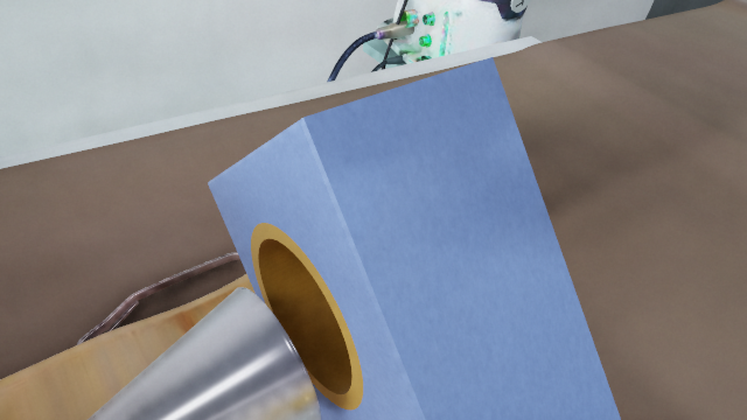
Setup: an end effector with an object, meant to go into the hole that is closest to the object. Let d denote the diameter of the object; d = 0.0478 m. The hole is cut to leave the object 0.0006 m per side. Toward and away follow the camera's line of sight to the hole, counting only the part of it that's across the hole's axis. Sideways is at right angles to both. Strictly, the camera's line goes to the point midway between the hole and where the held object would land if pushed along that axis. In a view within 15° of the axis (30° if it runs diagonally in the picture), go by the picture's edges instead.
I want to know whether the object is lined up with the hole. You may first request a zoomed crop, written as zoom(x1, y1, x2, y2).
zoom(150, 150, 420, 420)
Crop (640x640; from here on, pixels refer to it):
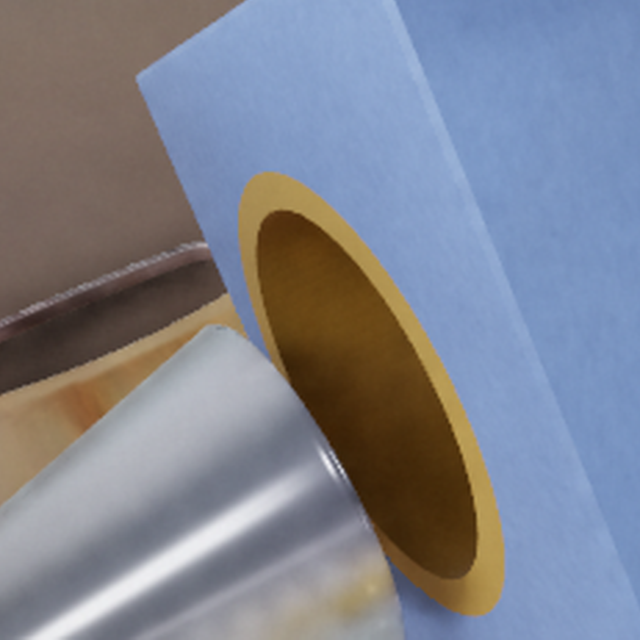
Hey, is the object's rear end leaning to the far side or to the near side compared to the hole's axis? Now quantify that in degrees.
2 degrees to the near side
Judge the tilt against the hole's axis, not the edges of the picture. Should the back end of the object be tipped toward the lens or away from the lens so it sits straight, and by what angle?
Away from the lens, 2°
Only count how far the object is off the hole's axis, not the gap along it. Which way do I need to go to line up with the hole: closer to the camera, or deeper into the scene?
Closer to the camera.
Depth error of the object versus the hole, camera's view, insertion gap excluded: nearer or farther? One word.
farther
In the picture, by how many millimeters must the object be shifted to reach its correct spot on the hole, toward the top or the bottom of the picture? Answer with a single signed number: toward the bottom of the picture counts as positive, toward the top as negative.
-7.4 mm
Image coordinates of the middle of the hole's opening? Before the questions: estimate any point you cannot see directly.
(356, 395)
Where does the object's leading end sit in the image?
(295, 502)
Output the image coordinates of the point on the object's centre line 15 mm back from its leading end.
(180, 571)
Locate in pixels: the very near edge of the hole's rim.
(417, 353)
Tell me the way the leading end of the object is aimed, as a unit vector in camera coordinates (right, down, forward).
[0.77, -0.36, 0.53]
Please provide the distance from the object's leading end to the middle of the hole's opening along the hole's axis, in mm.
10.6
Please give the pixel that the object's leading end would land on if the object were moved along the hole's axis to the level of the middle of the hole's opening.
(369, 458)
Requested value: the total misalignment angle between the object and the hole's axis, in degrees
2
